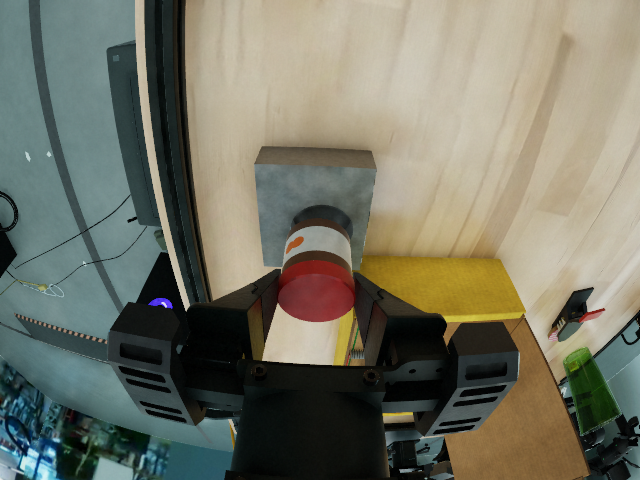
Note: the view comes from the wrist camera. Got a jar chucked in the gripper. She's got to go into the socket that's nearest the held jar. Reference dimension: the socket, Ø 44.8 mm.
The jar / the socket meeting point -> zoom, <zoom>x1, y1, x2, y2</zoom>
<zoom>230, 160, 400, 330</zoom>
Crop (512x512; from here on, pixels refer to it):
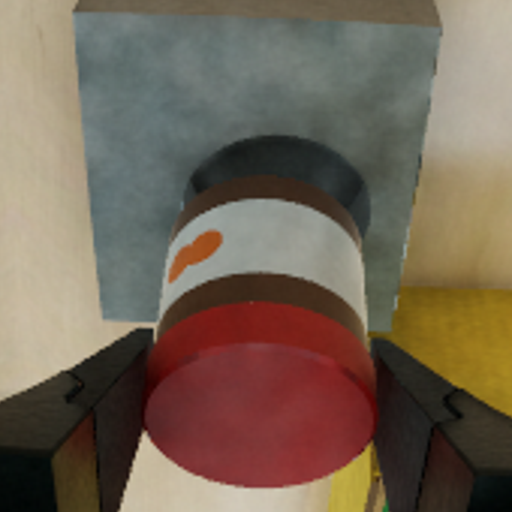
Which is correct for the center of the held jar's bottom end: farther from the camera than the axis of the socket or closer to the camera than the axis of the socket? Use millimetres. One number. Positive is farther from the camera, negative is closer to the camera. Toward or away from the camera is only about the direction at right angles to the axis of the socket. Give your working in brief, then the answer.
Leading end at [265, 245], socket at [276, 213]
Gap along the axis ≈ 9.4 mm
Pushed straight in, it lands at [266, 219]
Its miss has a component of 6.5 px farther from the camera
Scale that way ≈ 3.27 px/mm
Offset = 6.5 / 3.27 = 2.0 mm
Answer: +2.0
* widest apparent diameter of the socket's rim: 189 px
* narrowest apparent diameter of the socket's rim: 147 px
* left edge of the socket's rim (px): [182, 211]
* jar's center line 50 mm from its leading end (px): [259, 418]
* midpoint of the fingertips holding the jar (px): [262, 339]
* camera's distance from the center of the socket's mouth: 22.7 cm
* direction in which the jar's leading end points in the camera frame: [0.02, -0.67, 0.75]
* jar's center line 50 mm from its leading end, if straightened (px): [260, 414]
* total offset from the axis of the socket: 3.1 mm
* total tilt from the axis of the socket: 1 deg
